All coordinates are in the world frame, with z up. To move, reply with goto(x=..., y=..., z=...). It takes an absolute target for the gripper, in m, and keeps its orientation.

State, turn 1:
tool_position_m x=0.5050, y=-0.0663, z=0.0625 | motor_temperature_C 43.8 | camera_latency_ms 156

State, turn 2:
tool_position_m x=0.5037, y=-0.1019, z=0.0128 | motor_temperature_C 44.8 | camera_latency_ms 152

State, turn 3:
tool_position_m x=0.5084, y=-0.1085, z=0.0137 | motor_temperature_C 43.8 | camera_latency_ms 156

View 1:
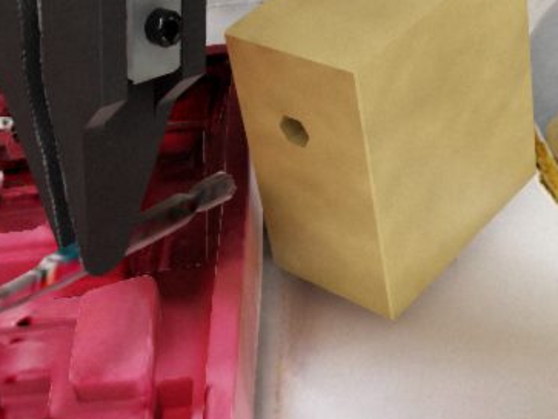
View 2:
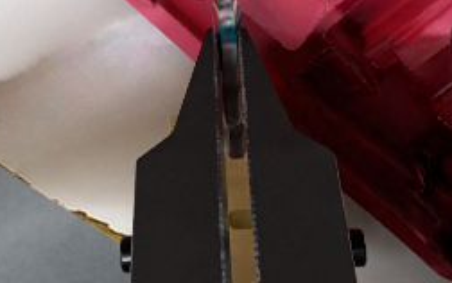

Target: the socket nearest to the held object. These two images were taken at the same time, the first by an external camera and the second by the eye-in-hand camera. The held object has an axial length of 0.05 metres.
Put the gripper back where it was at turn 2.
goto(x=0.5037, y=-0.1019, z=0.0128)
